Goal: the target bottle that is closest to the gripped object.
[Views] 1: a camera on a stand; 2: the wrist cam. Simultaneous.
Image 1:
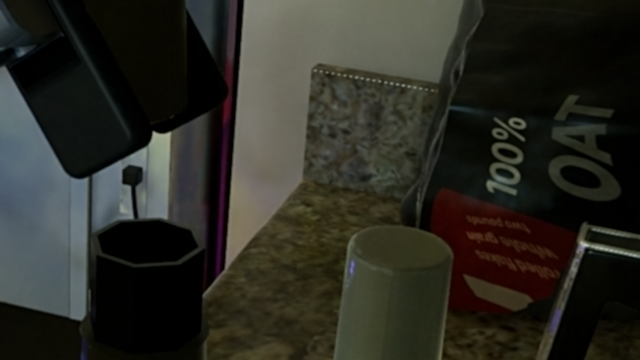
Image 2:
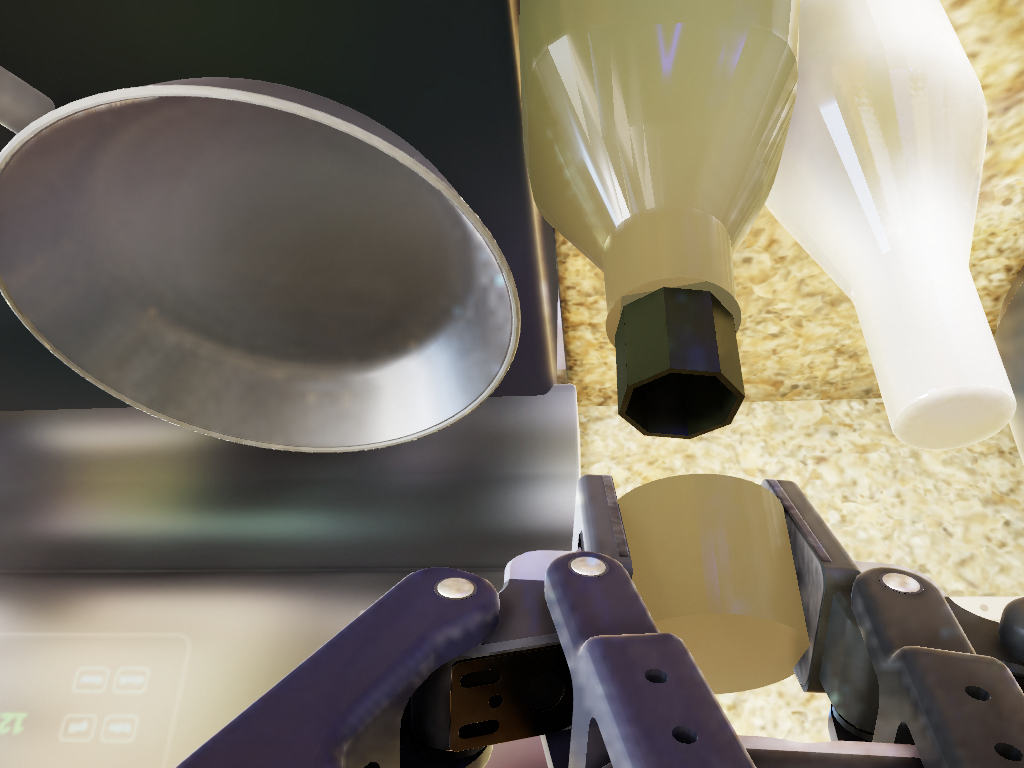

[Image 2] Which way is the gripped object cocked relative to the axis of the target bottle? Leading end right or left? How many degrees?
Left, 1°

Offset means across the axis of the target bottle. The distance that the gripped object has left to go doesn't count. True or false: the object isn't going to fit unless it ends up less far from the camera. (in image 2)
False

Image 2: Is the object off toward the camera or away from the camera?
toward the camera

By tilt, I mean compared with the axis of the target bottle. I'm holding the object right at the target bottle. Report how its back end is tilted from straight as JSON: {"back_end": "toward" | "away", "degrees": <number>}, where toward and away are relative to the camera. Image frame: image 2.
{"back_end": "toward", "degrees": 4}

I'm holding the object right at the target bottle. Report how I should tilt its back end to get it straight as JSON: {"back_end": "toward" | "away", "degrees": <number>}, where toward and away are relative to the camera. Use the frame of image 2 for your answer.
{"back_end": "away", "degrees": 4}
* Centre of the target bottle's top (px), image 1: (147, 241)
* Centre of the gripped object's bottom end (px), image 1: (115, 105)
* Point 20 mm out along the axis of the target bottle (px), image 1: (149, 160)
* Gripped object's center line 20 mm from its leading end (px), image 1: (111, 16)
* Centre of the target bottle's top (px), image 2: (680, 405)
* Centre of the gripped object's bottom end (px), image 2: (692, 521)
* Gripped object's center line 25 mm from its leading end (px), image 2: (707, 654)
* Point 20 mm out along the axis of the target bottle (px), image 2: (688, 488)
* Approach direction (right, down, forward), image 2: [0.04, -0.80, 0.60]
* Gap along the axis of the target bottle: 31.8 mm
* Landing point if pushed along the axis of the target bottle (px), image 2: (679, 381)
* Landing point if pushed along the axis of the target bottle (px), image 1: (113, 235)

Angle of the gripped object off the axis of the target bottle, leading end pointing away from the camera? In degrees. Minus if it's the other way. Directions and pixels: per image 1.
-2
